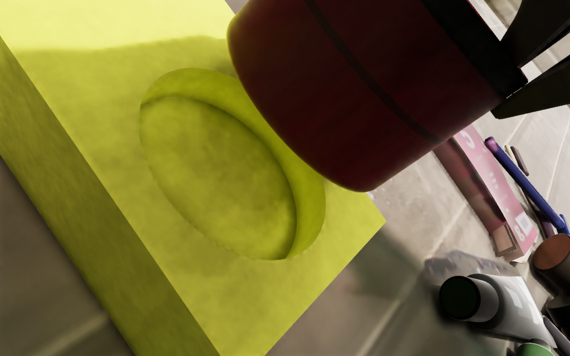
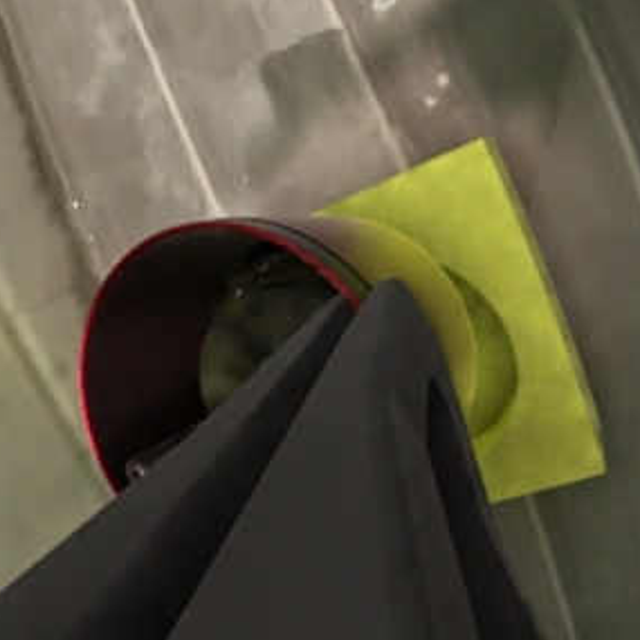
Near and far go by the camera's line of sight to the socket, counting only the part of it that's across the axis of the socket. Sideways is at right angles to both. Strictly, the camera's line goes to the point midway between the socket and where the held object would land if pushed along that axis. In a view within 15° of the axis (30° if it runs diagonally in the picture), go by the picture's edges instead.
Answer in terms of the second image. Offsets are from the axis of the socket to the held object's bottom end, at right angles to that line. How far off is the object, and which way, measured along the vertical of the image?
12 mm toward the top
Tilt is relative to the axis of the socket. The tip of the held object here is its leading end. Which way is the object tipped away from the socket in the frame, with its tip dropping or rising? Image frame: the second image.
dropping
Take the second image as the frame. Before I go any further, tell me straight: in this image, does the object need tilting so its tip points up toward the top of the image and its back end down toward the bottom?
Yes
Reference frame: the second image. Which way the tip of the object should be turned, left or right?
It should be turned to the left.
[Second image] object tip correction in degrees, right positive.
-4
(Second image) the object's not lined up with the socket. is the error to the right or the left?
to the left
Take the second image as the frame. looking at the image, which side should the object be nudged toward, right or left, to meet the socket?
right
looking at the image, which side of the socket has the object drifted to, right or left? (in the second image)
left
